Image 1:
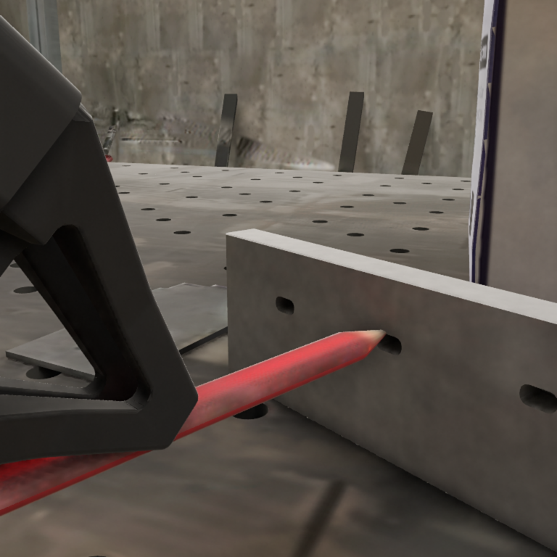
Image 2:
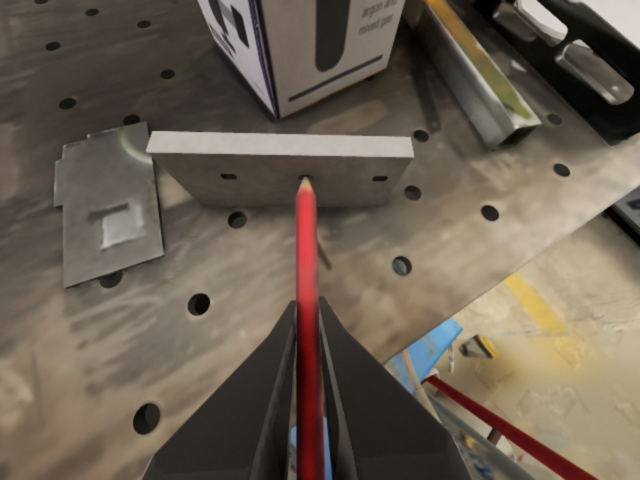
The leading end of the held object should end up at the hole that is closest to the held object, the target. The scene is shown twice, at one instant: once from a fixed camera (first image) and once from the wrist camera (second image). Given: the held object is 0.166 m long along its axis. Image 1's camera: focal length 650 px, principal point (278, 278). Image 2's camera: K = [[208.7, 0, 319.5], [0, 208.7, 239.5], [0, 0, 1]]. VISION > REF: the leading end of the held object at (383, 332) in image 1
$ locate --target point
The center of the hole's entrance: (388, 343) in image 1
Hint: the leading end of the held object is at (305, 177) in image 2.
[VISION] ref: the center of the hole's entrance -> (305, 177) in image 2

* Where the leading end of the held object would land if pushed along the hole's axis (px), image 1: (389, 330)
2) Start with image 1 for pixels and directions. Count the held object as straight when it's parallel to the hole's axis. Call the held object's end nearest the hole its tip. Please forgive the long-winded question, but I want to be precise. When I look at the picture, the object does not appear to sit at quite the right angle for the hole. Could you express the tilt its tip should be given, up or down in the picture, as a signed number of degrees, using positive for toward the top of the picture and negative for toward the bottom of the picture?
-3°
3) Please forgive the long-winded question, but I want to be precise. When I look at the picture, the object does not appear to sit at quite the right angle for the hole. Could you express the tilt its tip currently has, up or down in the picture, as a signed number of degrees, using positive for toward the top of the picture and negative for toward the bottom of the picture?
+3°
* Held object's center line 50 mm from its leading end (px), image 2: (306, 251)
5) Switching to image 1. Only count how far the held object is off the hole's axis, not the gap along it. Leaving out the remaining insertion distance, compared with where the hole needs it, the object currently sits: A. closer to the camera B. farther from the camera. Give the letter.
A
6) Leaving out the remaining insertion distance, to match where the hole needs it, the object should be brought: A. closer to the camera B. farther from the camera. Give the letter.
B
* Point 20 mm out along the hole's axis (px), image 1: (344, 359)
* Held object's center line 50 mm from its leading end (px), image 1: (262, 381)
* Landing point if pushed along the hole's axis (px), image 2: (305, 173)
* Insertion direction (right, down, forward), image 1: [0.77, -0.17, 0.62]
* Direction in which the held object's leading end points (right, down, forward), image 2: [-0.04, -0.96, 0.29]
